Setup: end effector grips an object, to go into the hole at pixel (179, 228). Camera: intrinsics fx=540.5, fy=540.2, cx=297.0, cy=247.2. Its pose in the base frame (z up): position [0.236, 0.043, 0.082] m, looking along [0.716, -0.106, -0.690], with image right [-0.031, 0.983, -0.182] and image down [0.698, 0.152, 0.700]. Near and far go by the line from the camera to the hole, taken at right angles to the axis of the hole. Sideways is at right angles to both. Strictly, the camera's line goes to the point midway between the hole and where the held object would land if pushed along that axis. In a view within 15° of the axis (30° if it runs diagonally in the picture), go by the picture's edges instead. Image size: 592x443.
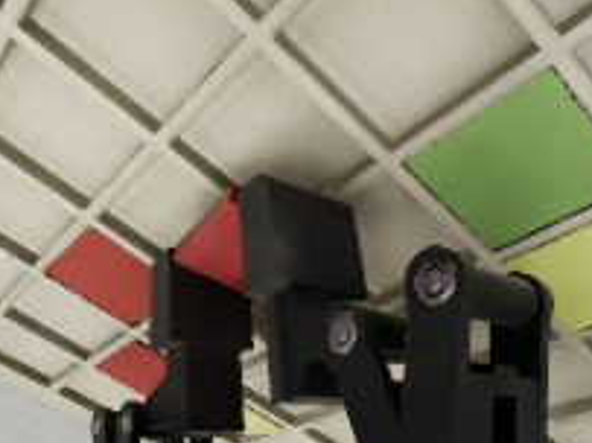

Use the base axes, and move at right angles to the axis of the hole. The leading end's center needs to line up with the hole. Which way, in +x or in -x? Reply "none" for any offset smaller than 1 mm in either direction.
+x
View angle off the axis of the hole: 49°
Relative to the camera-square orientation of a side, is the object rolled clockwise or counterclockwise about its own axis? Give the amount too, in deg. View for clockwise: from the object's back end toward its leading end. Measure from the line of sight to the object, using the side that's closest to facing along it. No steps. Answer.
Clockwise, 26°
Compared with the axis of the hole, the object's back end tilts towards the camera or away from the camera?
Away
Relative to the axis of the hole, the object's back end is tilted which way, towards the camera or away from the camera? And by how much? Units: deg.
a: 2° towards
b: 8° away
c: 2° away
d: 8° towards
b
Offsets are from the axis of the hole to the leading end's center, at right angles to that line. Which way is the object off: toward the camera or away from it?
Toward the camera, 12 mm.
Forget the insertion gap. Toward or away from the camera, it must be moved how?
Away from the camera
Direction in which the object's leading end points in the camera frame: [0.09, -0.82, 0.56]
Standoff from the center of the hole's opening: 7 mm
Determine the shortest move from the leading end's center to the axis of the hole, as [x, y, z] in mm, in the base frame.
[5.5, -19.1, 0.0]
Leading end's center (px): [261, 247]
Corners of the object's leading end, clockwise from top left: [232, 183], [358, 243], [281, 295], [170, 250]
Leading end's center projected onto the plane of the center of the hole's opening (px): [269, 222]
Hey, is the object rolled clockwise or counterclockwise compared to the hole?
Counterclockwise
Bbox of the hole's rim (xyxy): [95, 152, 268, 287]
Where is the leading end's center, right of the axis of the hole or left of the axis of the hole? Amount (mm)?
Right, 16 mm
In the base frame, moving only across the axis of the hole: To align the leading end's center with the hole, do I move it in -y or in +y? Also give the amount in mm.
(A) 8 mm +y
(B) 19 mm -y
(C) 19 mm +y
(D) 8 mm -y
B
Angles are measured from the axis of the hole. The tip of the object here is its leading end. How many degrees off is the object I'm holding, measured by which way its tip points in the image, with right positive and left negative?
-8°
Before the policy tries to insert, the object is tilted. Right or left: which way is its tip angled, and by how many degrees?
Left, 8 degrees
